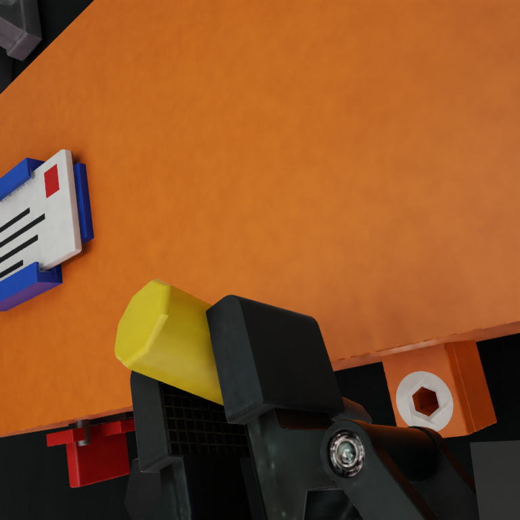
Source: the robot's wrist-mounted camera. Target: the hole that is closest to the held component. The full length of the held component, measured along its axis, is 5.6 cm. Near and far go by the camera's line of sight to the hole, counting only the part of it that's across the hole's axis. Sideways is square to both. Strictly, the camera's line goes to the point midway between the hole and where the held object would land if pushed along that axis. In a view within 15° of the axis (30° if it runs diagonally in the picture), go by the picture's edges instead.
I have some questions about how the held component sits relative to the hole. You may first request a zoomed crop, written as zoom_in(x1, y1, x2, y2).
zoom_in(320, 330, 480, 490)
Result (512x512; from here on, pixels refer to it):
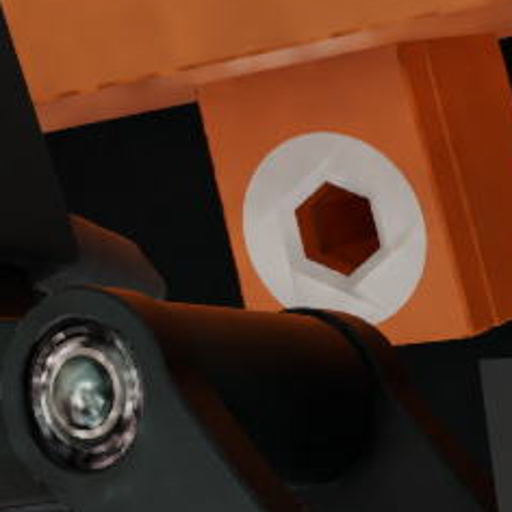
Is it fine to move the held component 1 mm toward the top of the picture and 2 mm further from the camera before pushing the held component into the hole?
No. Swing the held component's rear end 25° toward the bottom of the picture and 3° nearer to the camera, pivoting on its leading end. Then make that move, and push it straight in.
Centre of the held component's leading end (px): (154, 295)
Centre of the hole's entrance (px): (331, 230)
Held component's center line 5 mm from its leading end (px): (103, 272)
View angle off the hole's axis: 26°
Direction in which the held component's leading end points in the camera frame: [0.73, 0.43, 0.52]
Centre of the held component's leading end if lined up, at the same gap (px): (128, 287)
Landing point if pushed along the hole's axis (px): (354, 236)
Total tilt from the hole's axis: 25°
